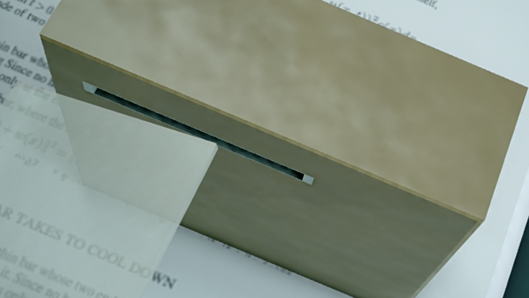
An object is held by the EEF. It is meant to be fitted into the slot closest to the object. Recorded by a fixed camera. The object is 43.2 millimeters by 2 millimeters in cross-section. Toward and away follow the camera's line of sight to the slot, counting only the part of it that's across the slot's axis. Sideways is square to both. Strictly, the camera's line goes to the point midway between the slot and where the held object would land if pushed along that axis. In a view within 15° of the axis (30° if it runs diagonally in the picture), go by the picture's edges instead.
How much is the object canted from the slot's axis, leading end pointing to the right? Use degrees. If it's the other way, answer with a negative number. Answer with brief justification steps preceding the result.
Leading end at (115, 114)
30 mm back along its center line: (36, 249)
If it were straight, that would be at (37, 250)
The difference has a component of 1.4 px to the left
At about 5.83 px/mm, that's 1.4 / 5.83 = 0.2 mm
Its back end leans asin(0.2 / 30) = 0° that way
=> 0
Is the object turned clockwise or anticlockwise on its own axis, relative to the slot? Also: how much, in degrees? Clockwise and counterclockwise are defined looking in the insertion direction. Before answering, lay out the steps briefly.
Across its leading end, its midline runs from (19, 83) to (217, 146)
Matched to the slot, that would run from (12, 70) to (219, 158)
So it's rolled about 13° anticlockwise
=> Anticlockwise, 13°
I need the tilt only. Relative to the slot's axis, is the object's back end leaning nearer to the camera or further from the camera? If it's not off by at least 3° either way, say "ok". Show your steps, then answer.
If it were straight, the object would be seen about 68° from end-on
It's seen about 68° from end-on
Its back end leans 68 - 68 = 0°
=> ok
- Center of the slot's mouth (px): (198, 133)
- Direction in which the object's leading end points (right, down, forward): [0.34, -0.83, 0.45]
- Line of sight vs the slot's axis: 67°
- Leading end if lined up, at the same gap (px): (191, 147)
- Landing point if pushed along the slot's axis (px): (123, 100)
